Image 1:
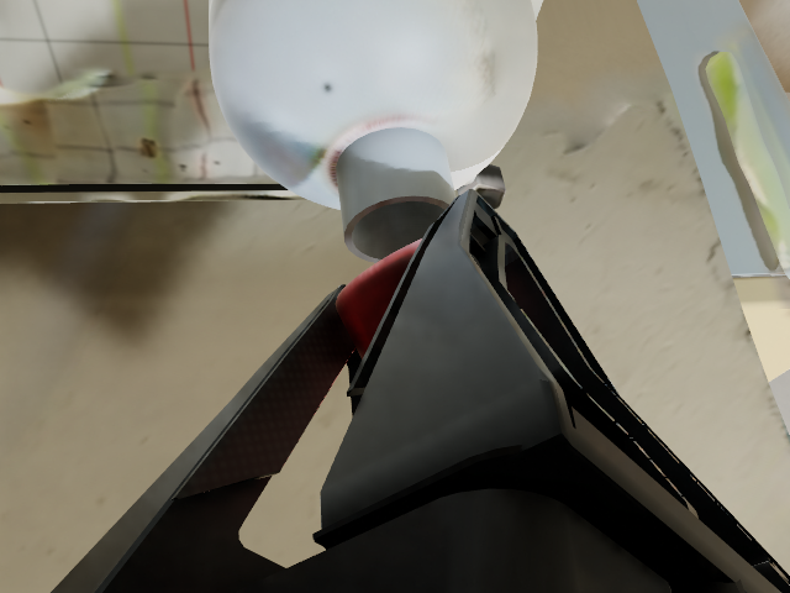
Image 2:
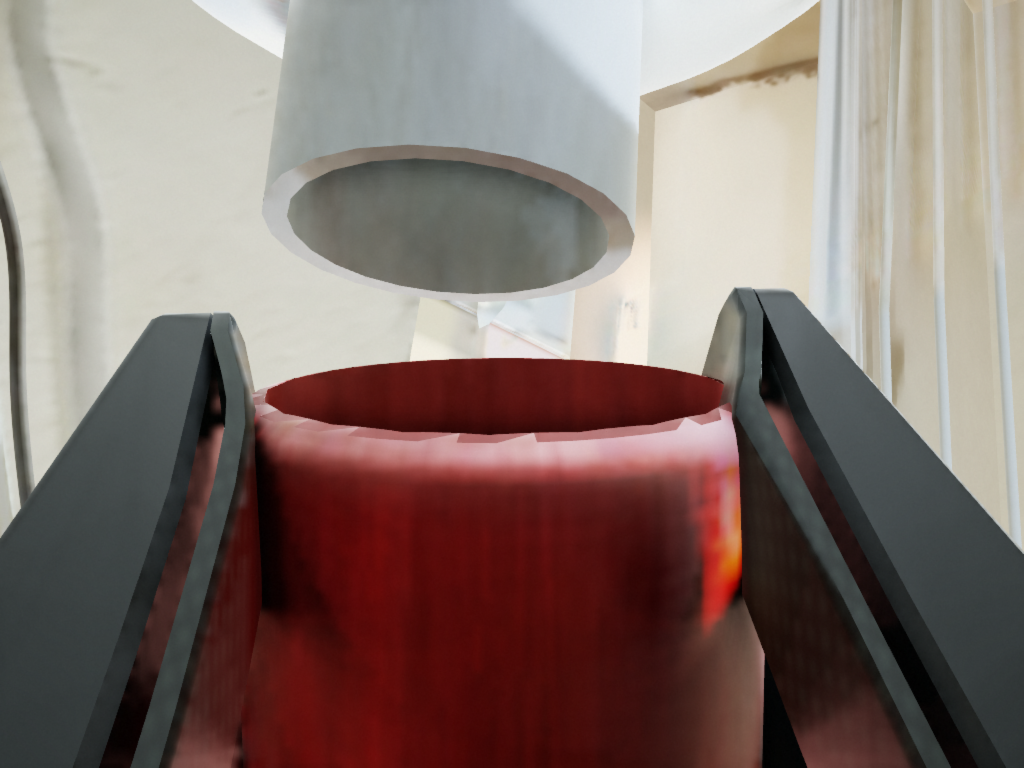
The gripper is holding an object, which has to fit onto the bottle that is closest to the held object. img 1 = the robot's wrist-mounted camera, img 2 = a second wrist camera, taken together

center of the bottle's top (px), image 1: (403, 232)
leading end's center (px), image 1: (404, 263)
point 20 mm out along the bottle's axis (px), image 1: (418, 326)
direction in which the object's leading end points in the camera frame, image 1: [-0.47, -0.87, 0.17]
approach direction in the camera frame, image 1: [-0.13, -0.87, 0.48]
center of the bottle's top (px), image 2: (448, 235)
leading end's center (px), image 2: (499, 387)
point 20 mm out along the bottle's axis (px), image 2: (420, 564)
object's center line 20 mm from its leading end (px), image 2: (502, 740)
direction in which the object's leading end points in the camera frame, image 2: [-0.01, -0.99, -0.16]
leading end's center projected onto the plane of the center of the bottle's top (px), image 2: (512, 194)
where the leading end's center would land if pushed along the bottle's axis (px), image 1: (395, 211)
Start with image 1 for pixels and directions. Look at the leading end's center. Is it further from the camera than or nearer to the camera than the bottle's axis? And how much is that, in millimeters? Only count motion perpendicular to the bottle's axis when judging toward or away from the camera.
nearer, 7 mm
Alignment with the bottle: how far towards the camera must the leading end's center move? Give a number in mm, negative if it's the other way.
-7
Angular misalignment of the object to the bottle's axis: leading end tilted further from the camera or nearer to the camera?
nearer
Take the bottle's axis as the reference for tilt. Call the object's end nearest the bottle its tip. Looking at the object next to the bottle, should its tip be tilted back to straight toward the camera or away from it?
Its tip should be tilted back away from the camera.
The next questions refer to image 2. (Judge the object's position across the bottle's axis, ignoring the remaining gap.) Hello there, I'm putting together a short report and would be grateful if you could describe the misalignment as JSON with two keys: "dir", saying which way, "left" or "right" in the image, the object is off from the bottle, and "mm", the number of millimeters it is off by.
{"dir": "right", "mm": 4}
